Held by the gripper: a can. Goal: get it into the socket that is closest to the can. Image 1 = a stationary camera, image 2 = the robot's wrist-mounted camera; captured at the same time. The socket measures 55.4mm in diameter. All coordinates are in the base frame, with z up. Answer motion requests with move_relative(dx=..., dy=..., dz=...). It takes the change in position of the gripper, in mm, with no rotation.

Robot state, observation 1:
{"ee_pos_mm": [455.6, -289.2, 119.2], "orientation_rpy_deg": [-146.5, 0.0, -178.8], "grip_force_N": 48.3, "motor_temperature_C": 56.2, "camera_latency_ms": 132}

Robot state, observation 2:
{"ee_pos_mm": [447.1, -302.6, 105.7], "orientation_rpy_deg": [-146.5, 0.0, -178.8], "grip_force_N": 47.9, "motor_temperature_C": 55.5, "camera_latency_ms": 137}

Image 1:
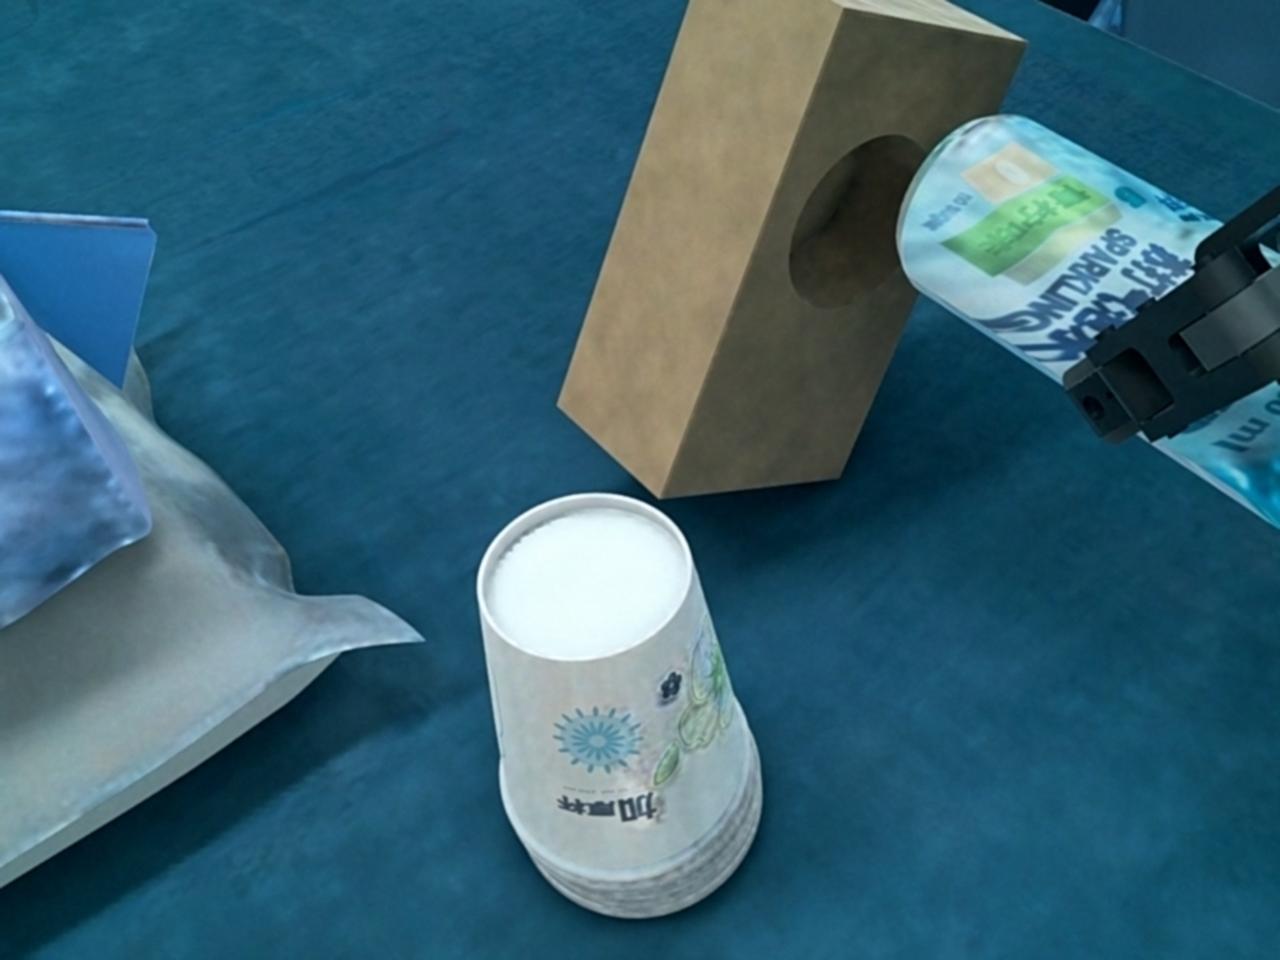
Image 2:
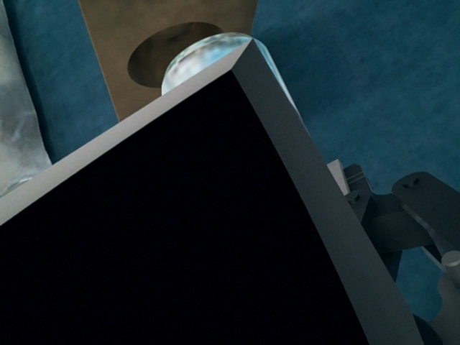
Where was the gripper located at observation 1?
[455.6, -289.2, 119.2]
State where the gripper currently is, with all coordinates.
[447.1, -302.6, 105.7]
